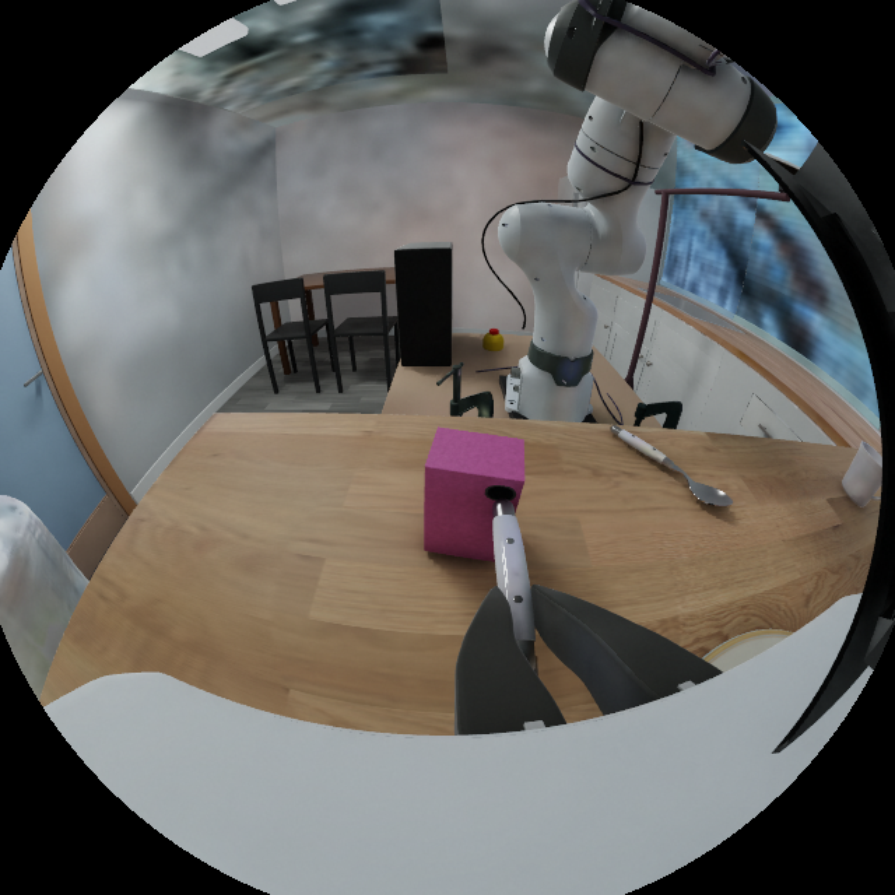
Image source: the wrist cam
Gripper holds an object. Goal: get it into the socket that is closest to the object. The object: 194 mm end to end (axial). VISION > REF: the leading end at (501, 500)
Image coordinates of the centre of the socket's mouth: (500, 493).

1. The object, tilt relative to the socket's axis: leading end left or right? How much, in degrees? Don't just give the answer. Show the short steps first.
Leading end at (501, 500)
50 mm back along its center line: (512, 574)
If it were straight, that would be at (496, 575)
The difference has a component of 16.3 px right
At about 2.11 px/mm, that's 16.3 / 2.11 = 7.7 mm
Its rear end leans asin(7.7 / 50) = 9° that way, so its leading end points left
Final answer: left, 9 degrees
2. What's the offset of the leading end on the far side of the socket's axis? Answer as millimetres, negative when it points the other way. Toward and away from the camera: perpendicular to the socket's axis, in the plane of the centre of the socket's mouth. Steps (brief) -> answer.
Leading end at (501, 500), socket at (500, 493)
Gap along the axis ≈ 0.7 mm
Pushed straight in, it lands at (501, 499)
Its miss has a component of 5.7 px farther from the camera
Scale that way ≈ 1.22 px/mm
Offset = 5.7 / 1.22 = 4.7 mm
Final answer: 4.7
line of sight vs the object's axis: 46 degrees
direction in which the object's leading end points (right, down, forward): [0.01, -0.59, 0.81]
